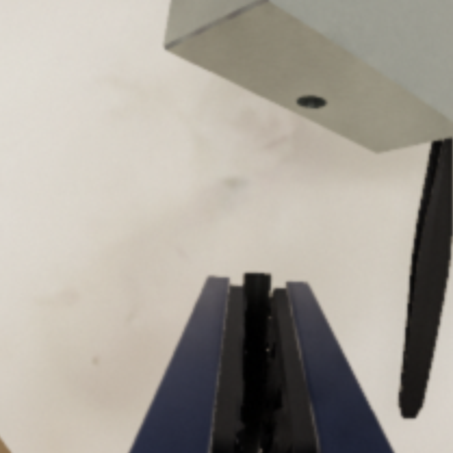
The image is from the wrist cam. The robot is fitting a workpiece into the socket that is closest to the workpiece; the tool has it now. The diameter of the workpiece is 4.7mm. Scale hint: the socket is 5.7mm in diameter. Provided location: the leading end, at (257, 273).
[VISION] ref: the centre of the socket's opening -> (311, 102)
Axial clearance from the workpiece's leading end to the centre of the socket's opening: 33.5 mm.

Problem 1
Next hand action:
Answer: Tilt the workpiece's rear end 4° toward the camera, pivoting on its leading end. Move the workpiece 7.4 mm right and 3.3 mm away from the camera. Then guide it straight in.
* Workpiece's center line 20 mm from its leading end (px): (249, 391)
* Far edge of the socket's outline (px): (310, 108)
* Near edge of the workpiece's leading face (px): (257, 272)
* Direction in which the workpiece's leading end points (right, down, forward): [0.07, -0.97, 0.25]
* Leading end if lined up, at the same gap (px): (300, 279)
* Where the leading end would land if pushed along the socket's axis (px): (272, 92)
